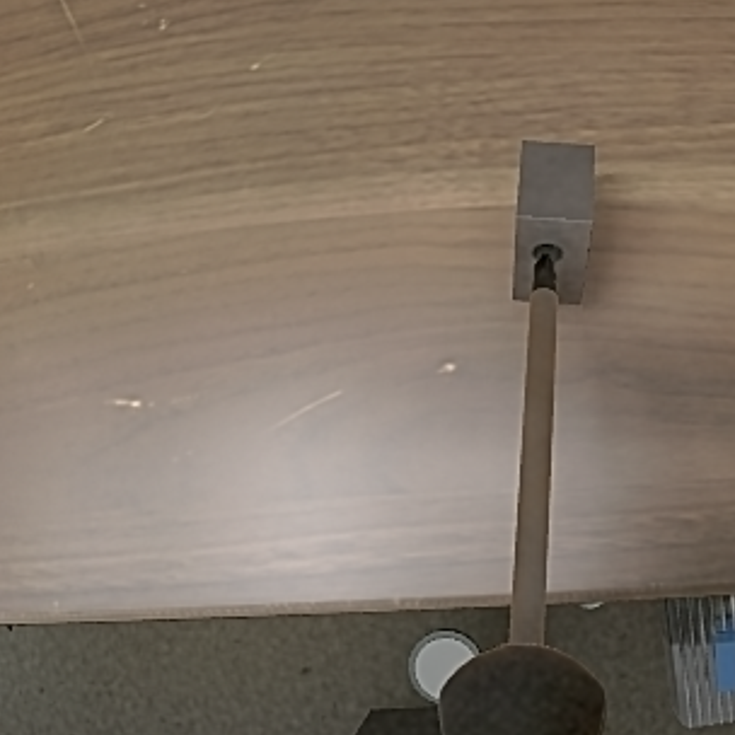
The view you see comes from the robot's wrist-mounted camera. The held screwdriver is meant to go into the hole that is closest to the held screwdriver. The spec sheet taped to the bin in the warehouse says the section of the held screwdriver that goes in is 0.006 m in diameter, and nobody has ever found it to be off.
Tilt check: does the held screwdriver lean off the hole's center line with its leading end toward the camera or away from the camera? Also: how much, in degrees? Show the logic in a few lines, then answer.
If it were straight, the held screwdriver would be seen about 52° from end-on
It's seen about 42° from end-on
Its back end leans 52 - 42 = 10° toward the camera, so its leading end points away from the camera
=> Away, 10°
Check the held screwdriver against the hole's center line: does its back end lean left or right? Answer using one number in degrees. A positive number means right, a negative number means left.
0
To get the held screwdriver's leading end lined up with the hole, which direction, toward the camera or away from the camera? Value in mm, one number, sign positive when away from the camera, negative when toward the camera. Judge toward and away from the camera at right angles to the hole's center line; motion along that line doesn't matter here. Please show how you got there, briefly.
Leading end at (546, 255), hole at (547, 253)
Gap along the axis ≈ 0.2 mm
Pushed straight in, it lands at (546, 254)
Its miss has a component of 1.5 px away from the camera
Scale that way ≈ 2.68 px/mm
Offset = 1.5 / 2.68 = 0.6 mm
=> -0.6
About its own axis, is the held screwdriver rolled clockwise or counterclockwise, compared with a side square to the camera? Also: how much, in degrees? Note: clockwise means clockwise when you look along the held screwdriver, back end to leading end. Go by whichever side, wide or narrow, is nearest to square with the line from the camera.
Can't tell exactly from this view: somewhere between 3° clockwise and 32° counterclockwise. I'd look again from closer, or from another side.
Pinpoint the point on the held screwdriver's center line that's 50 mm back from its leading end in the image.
(537, 425)
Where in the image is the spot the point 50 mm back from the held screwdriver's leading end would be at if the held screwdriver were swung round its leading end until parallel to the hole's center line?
(534, 448)
